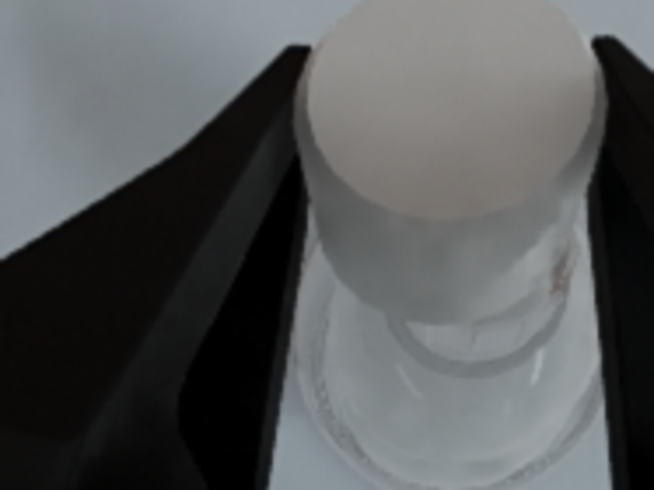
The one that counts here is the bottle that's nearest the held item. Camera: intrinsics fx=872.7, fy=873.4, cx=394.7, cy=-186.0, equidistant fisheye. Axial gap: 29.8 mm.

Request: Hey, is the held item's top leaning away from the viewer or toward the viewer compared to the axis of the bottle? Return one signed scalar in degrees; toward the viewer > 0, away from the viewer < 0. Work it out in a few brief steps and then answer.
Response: If it were straight, the held item would be seen about 21° from end-on
It's seen about 26° from end-on
Its top leans 26 - 21 = 5° away from the viewer, so its bottom points toward the viewer
So: -5
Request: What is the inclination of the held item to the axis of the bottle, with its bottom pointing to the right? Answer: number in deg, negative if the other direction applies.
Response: 1
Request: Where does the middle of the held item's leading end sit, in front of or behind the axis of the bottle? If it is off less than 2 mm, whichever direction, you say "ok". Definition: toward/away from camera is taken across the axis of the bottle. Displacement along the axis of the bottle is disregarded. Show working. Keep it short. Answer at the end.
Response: Bottom at (446, 198), bottle at (485, 243)
Gap along the axis ≈ 29.8 mm
Pushed straight on, it lands at (441, 259)
Its miss has a component of 21.9 px toward the viewer
Scale that way ≈ 5.47 px/mm
Offset = 21.9 / 5.47 = 4.0 mm
So: in front
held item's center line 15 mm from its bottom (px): (448, 147)
